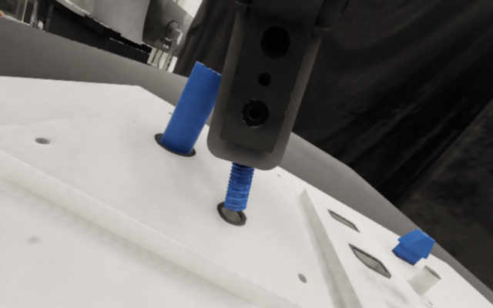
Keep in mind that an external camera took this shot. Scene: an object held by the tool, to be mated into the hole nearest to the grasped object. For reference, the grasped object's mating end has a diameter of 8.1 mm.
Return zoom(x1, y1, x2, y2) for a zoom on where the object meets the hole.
zoom(200, 140, 300, 240)
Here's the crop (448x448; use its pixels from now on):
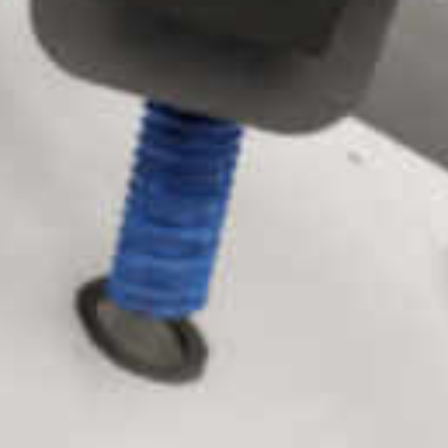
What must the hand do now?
Swing the object's tail end 19° to the right, pivoting on its bottom. Shift the object 3.0 mm away from the viewer. Then guide it straight in.
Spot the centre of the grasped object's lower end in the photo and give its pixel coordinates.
(155, 297)
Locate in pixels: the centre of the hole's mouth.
(142, 327)
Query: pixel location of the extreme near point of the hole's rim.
(126, 352)
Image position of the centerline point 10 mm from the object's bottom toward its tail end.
(180, 182)
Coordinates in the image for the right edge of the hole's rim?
(186, 357)
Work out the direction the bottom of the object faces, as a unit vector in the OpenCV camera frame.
[-0.20, 0.96, 0.21]
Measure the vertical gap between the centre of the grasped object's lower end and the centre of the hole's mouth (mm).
4.8
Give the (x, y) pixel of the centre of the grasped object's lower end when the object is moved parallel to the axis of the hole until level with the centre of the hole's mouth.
(127, 340)
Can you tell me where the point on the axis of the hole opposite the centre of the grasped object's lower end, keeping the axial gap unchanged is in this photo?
(170, 285)
